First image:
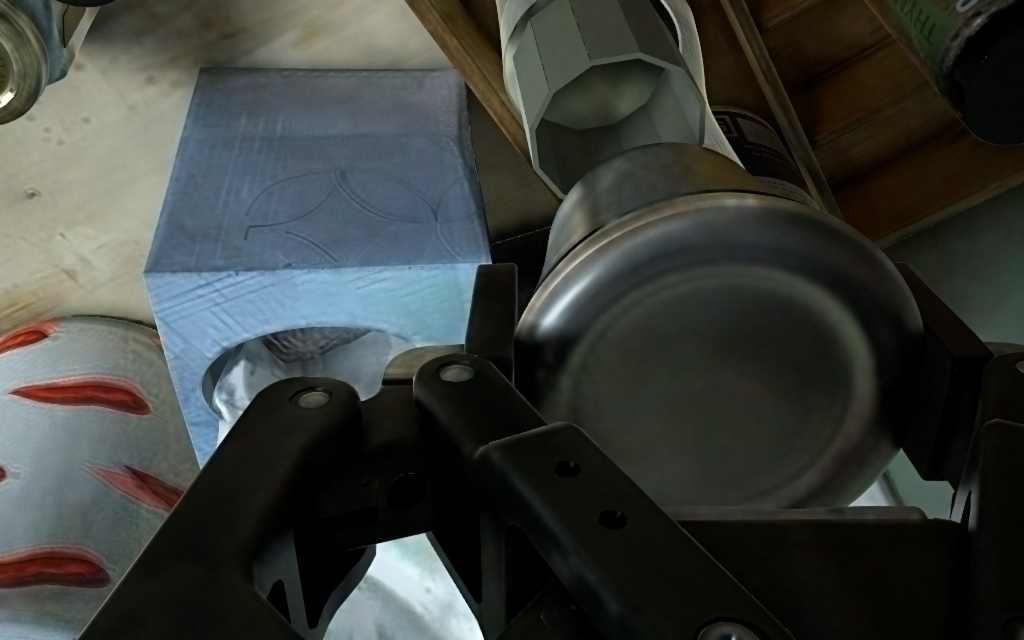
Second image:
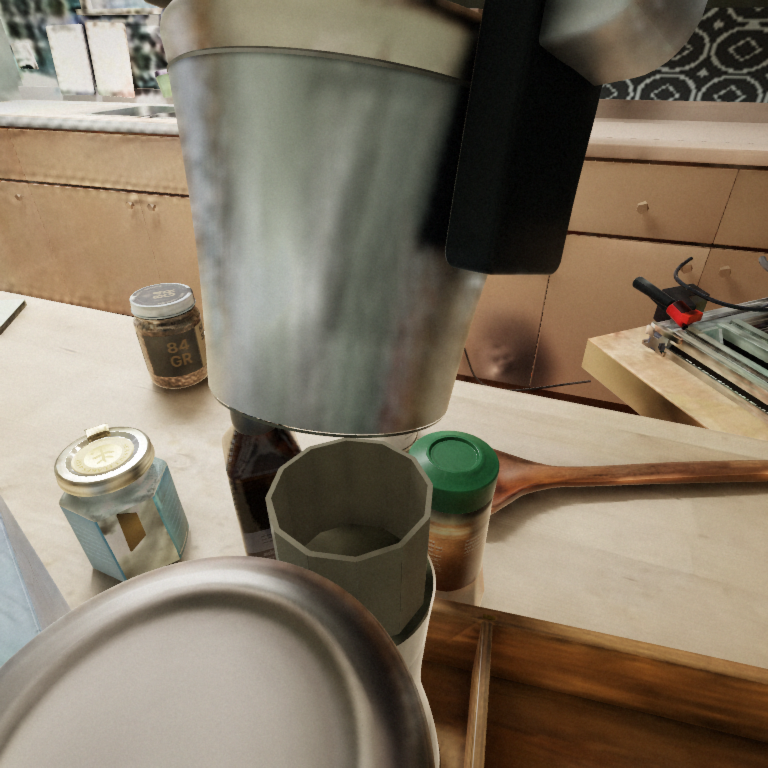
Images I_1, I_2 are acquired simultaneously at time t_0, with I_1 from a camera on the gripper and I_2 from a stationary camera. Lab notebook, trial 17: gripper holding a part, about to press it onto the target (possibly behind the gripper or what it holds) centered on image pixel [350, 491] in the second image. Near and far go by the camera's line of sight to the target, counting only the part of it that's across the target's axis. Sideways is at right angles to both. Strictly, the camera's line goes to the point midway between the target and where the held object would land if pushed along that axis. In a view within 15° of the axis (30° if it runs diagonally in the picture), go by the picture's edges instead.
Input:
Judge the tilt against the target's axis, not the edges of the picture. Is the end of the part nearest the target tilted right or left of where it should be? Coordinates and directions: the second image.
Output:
left
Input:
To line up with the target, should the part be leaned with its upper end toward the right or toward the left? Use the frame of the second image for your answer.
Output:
Its upper end should be leaned toward the left.
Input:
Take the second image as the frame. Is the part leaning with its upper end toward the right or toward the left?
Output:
Its upper end is leaning toward the right.
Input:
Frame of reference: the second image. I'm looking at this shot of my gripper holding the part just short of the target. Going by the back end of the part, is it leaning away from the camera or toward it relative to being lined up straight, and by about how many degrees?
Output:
Away from the camera, 16°
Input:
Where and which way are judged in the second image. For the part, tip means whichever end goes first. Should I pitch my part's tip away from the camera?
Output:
Yes.
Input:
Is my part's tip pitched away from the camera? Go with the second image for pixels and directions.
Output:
No.
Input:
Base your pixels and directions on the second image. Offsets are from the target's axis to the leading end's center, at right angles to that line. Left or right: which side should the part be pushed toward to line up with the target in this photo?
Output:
right
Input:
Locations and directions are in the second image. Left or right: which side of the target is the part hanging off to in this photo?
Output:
left
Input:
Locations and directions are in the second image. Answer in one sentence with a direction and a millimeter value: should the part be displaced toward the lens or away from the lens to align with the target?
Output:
It should be displaced 6.0 mm away from the lens.
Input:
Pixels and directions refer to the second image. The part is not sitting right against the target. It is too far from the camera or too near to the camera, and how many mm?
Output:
Too near to the camera, by 6.0 mm.
